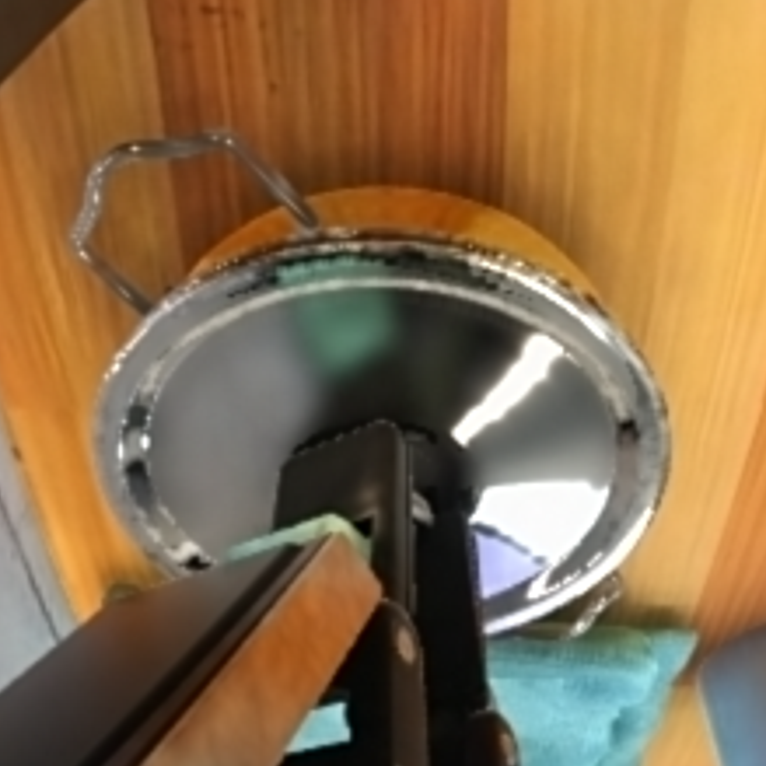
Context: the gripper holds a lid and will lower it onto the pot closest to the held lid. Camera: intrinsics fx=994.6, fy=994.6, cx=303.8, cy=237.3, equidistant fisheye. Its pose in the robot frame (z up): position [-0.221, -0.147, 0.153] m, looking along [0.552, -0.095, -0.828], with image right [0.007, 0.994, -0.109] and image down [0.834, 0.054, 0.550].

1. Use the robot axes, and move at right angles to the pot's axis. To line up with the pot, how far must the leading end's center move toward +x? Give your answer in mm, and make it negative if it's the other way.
+3
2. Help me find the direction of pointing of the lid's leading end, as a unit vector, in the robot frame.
[0.00, -0.02, -1.00]
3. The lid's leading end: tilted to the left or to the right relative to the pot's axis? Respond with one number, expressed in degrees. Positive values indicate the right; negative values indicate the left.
-1
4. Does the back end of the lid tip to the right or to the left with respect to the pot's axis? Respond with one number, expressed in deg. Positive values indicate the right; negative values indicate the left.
+1
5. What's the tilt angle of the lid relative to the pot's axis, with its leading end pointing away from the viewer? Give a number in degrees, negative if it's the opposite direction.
0
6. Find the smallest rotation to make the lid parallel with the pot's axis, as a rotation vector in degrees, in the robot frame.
[1, 0, 0]
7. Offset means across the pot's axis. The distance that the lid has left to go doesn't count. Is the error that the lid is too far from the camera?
No
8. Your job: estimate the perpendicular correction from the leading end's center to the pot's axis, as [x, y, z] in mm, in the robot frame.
[2.6, 0.4, 0.0]
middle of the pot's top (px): (382, 469)
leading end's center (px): (380, 474)
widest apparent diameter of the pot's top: 560 px
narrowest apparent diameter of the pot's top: 390 px
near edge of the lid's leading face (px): (393, 272)
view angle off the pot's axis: 47°
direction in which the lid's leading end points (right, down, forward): [0.09, -0.55, 0.83]
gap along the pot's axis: 4 mm
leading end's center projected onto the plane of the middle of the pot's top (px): (381, 459)
